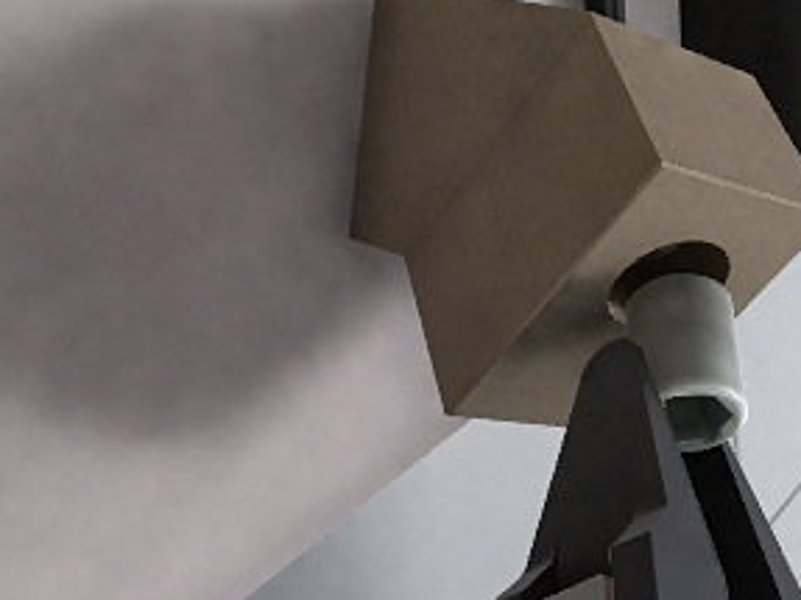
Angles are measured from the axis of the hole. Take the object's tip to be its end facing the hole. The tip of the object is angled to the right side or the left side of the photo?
It is angled to the right side.
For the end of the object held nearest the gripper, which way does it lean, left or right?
left
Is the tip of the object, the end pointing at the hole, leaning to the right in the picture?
Yes
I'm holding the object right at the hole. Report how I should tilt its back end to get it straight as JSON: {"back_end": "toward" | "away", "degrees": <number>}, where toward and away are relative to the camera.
{"back_end": "away", "degrees": 8}
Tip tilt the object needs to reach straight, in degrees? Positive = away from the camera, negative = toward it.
-8°
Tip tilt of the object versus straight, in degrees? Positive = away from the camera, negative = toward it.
+8°
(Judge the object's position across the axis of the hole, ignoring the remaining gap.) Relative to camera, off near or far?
Far
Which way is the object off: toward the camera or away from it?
Away from the camera, 1.7 mm.
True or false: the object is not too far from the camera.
False
